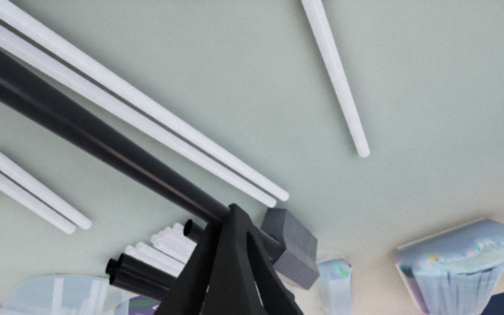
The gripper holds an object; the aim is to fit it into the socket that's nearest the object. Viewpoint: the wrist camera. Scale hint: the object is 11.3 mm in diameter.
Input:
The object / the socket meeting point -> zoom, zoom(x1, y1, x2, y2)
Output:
zoom(230, 200, 330, 300)
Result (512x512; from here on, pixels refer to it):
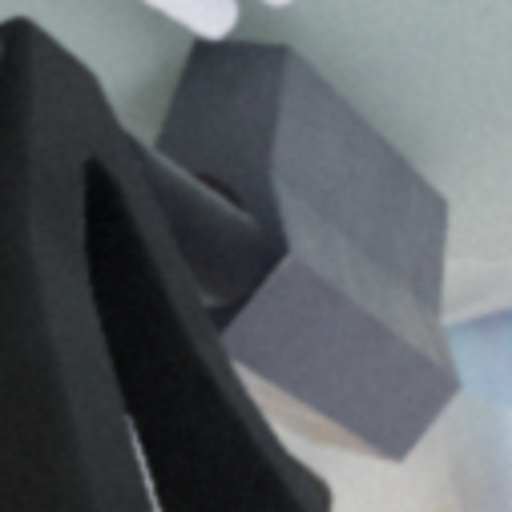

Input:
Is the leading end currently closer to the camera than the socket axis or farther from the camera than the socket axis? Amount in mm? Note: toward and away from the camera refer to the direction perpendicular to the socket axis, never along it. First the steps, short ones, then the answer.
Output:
Leading end at (221, 256), socket at (189, 236)
Gap along the axis ≈ 1.2 mm
Pushed straight in, it lands at (226, 260)
Its miss has a component of 44.0 px closer to the camera
Scale that way ≈ 7.16 px/mm
Offset = 44.0 / 7.16 = 6.1 mm
So: 6.1 mm closer
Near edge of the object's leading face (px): (256, 281)
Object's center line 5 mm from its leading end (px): (201, 244)
